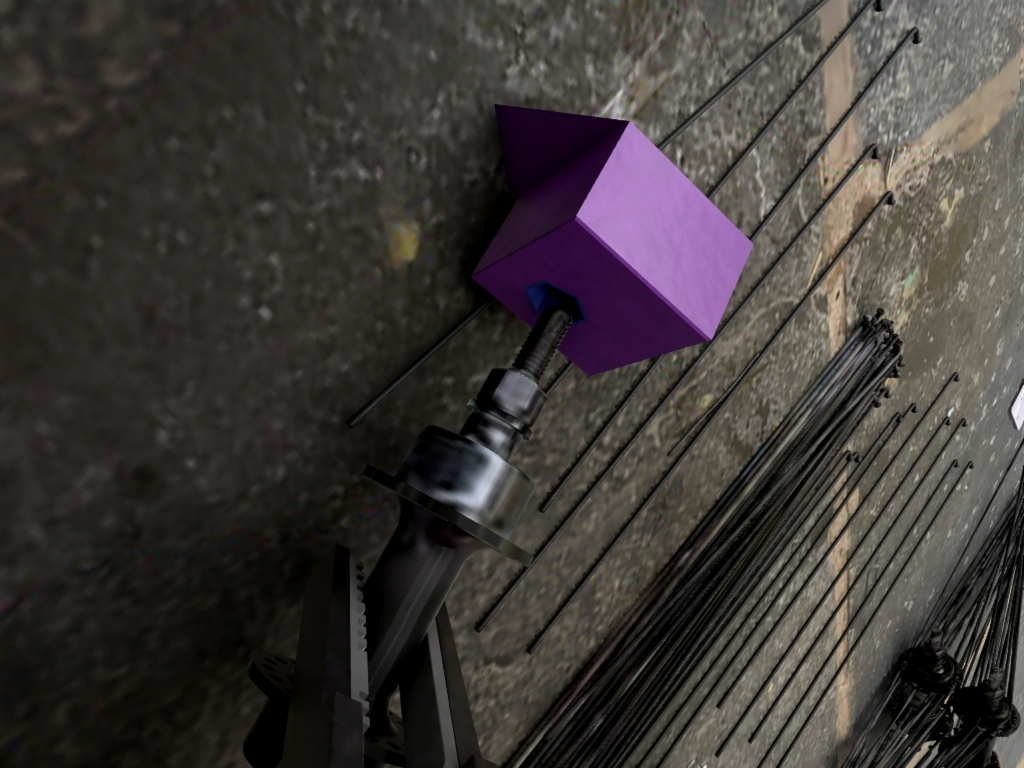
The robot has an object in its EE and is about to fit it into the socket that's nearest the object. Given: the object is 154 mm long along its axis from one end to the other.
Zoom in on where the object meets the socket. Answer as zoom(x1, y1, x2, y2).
zoom(400, 210, 670, 480)
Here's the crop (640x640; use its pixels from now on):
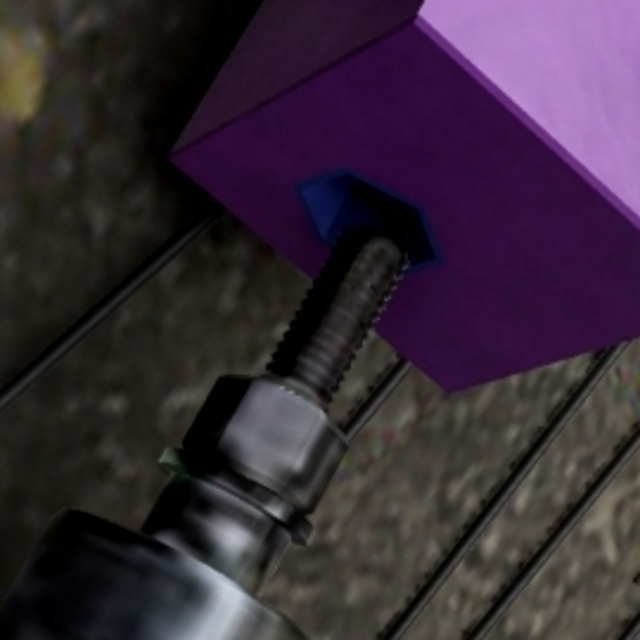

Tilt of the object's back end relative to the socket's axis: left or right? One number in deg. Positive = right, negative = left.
0

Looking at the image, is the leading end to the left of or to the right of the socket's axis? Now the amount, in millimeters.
1.7 mm right

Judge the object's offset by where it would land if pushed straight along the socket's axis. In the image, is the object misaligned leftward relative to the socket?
No

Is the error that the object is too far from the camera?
No

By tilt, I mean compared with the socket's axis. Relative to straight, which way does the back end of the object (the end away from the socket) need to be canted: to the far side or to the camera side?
Camera side

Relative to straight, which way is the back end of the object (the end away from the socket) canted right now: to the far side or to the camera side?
Far side
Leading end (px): (379, 239)
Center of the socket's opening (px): (368, 224)
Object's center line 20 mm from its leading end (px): (282, 413)
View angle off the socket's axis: 59°
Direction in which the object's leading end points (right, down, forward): [0.48, -0.86, 0.19]
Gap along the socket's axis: 2.1 mm
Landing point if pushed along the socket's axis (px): (388, 223)
